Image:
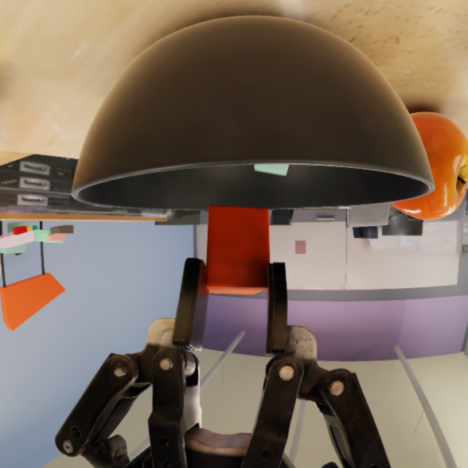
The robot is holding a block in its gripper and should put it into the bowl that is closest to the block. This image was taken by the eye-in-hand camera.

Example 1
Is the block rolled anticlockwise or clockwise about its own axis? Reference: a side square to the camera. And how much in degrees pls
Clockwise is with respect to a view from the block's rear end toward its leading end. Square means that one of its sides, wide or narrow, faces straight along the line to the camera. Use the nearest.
Clockwise, 6°
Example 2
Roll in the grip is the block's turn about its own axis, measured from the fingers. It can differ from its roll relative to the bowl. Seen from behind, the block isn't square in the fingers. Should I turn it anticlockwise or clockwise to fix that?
anticlockwise
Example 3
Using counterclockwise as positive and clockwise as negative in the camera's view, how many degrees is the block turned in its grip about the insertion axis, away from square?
-12°
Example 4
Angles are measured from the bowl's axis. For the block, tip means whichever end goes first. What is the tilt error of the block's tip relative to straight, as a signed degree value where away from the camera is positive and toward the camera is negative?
+20°
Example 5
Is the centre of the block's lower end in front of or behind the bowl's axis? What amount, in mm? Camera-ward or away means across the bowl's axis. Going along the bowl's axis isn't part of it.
Can't tell exactly from this view: somewhere between 4.0 mm in front and 18.0 mm behind. A closer look or another angle would help.
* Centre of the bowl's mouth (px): x=253, y=201
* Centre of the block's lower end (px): x=234, y=219
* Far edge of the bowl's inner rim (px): x=249, y=209
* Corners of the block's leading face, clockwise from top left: x=208, y=203, x=268, y=207, x=254, y=231, x=207, y=229
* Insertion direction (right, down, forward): [-0.01, -1.00, 0.01]
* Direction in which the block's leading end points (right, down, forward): [0.04, -0.94, 0.35]
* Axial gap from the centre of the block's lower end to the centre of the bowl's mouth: 9.3 mm
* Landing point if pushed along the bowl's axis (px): x=234, y=201
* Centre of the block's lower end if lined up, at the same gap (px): x=253, y=219
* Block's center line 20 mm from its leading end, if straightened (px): x=235, y=258
